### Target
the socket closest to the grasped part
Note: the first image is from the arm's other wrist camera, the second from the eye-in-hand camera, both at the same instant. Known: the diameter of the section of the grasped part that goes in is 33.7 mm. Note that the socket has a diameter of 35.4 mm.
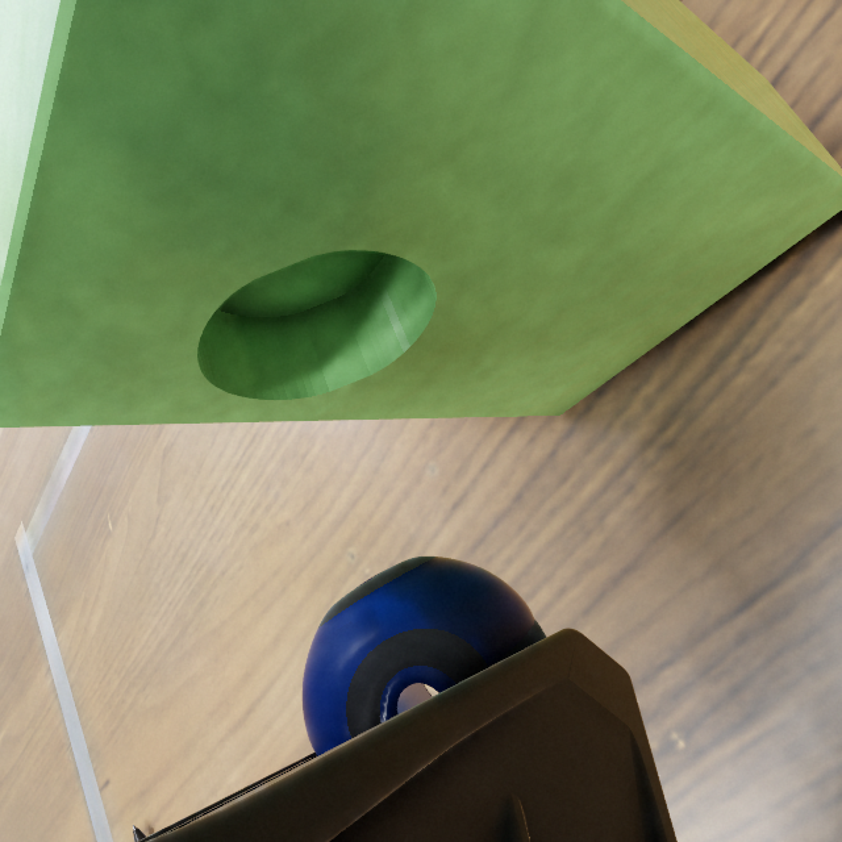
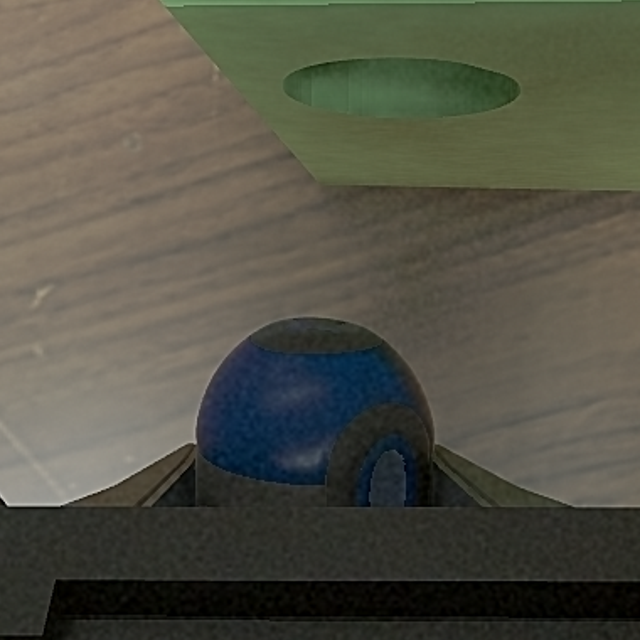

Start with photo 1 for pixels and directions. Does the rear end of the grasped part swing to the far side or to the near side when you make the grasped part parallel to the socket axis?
near side
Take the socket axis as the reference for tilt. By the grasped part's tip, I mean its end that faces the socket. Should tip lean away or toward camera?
away
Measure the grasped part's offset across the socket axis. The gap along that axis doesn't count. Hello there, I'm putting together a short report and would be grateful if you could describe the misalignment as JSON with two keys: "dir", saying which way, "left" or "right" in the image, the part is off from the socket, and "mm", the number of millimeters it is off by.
{"dir": "left", "mm": 5.1}
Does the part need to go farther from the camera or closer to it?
Closer to the camera, by 10.5 mm.
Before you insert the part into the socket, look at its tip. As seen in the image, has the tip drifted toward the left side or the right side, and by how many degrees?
The left side, 10 degrees
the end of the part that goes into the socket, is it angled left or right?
left
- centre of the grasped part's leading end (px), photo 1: x=369, y=578
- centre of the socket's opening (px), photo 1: x=322, y=335
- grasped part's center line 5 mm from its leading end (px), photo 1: x=387, y=609
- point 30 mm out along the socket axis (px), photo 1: x=391, y=523
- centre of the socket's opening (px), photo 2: x=399, y=91
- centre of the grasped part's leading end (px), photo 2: x=317, y=323
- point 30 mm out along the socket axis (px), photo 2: x=396, y=299
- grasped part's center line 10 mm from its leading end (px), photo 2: x=315, y=395
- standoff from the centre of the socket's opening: 33.7 mm
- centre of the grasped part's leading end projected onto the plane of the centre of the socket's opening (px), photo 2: x=326, y=94
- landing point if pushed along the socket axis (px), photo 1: x=302, y=379
